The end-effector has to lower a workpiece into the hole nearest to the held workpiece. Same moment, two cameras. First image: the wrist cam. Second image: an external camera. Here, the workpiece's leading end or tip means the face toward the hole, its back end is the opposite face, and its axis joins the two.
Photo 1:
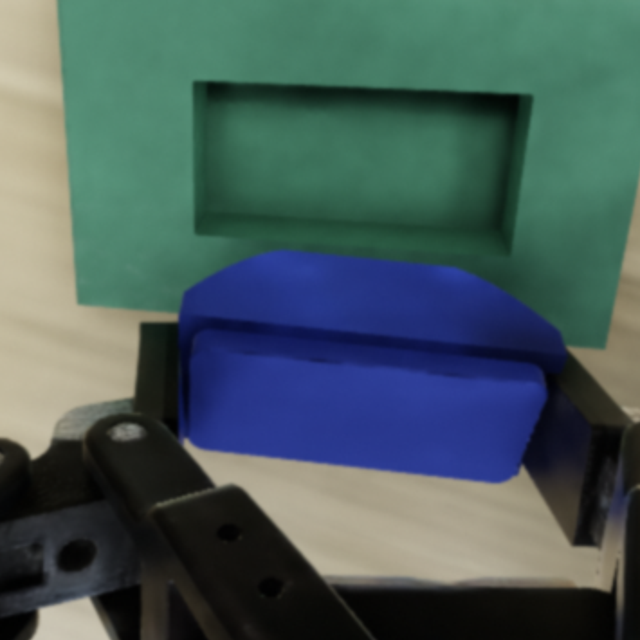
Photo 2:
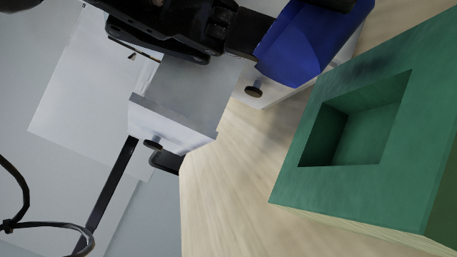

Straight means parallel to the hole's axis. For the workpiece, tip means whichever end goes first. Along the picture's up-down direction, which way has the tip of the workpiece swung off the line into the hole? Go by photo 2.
Downward

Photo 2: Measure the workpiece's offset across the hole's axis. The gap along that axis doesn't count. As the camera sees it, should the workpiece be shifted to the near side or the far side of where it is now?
the near side

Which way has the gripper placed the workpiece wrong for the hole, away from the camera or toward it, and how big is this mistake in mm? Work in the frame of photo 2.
Away from the camera, 12 mm.

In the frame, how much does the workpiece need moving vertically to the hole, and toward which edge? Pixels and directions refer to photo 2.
23 mm, toward the bottom edge

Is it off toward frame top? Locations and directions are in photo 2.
Yes

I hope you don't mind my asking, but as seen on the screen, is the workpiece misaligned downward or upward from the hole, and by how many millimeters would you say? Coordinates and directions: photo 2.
Upward, 23 mm

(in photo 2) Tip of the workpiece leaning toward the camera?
Yes

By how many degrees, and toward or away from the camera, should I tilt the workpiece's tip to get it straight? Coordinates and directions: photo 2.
10 degrees, away from the camera.
